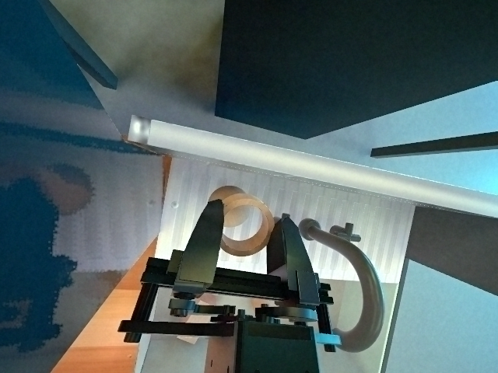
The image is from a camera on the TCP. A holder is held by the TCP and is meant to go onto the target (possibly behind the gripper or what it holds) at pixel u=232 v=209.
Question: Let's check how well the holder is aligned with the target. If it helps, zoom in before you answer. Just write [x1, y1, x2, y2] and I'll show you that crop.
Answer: [190, 170, 290, 270]
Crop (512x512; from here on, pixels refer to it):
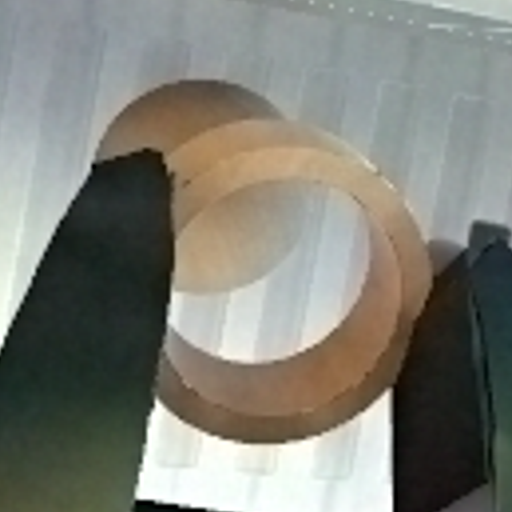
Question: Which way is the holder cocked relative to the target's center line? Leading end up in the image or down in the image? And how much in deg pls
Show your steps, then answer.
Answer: Leading end at (262, 257)
10 mm back along its center line: (274, 284)
If it were straight, that would be at (277, 275)
The difference has a component of 8.7 px down in the image
At about 7.36 px/mm, that's 8.7 / 7.36 = 1.2 mm
Its back end leans asin(1.2 / 10) = 7° that way, so its leading end points up in the image
Answer: 7° up
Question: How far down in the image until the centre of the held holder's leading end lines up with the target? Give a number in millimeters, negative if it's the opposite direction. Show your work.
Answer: Leading end at (262, 257), target at (218, 203)
Gap along the axis ≈ 28.1 mm
Pushed straight on, it lands at (229, 217)
Its miss has a component of 14.9 px down in the image
Scale that way ≈ 5.81 px/mm
Offset = 14.9 / 5.81 = 2.6 mm
Answer: -2.6
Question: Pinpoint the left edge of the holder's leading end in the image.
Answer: (117, 264)
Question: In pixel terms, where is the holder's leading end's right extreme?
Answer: (398, 250)
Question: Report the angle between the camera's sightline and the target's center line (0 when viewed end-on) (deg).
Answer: 14
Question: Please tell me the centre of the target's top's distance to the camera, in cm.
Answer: 17.2 cm
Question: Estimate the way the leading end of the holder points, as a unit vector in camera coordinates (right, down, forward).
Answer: [-0.20, -0.19, 0.96]
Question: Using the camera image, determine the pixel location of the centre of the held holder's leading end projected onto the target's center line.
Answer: (250, 240)
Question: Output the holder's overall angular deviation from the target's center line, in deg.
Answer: 7
